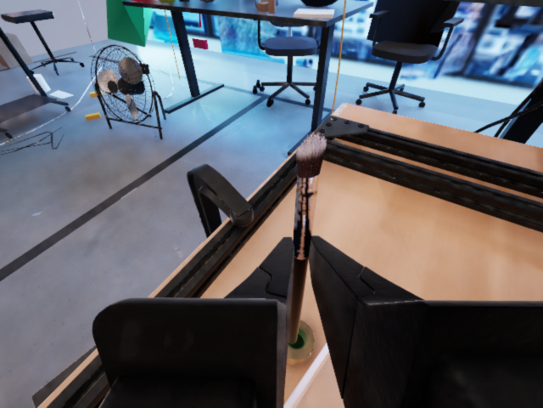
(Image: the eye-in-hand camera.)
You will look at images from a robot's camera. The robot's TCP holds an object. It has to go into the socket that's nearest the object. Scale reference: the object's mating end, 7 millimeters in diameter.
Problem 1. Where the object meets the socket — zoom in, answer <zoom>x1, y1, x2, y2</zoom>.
<zoom>240, 280, 340, 380</zoom>
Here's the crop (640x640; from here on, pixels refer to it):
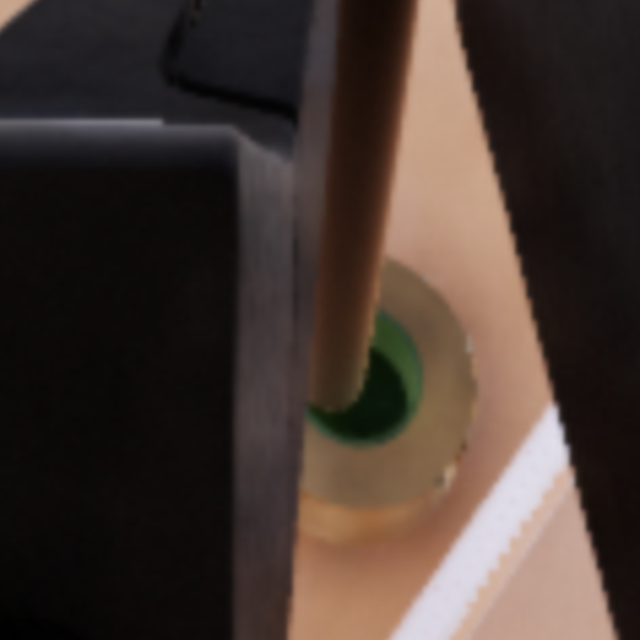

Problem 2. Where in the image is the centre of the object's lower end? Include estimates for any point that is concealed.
(330, 382)

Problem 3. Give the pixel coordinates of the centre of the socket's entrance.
(357, 373)

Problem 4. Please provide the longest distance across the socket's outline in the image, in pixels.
130

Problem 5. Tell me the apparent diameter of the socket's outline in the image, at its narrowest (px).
116

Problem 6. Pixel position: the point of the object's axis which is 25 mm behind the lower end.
(343, 259)

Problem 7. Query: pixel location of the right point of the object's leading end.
(361, 390)

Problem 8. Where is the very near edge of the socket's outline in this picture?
(346, 437)

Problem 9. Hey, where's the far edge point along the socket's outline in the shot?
(366, 312)

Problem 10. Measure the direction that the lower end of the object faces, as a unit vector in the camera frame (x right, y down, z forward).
[0.00, 0.80, 0.61]

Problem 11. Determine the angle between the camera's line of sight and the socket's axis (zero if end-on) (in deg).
16

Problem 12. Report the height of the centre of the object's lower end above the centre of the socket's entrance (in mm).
2

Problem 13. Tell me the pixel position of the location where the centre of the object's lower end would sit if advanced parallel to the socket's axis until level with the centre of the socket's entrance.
(329, 387)

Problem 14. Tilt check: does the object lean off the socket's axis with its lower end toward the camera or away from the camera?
toward

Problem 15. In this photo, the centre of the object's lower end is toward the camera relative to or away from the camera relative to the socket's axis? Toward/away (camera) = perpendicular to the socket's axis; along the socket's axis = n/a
toward

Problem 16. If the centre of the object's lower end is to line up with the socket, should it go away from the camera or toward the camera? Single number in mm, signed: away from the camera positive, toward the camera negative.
+2
